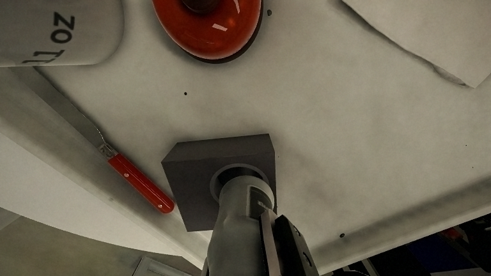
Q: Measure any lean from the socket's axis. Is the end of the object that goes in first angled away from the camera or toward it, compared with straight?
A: away

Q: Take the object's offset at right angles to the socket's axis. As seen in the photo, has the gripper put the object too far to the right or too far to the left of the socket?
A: It has put it too far to the right.

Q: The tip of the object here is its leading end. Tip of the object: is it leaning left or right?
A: Right.
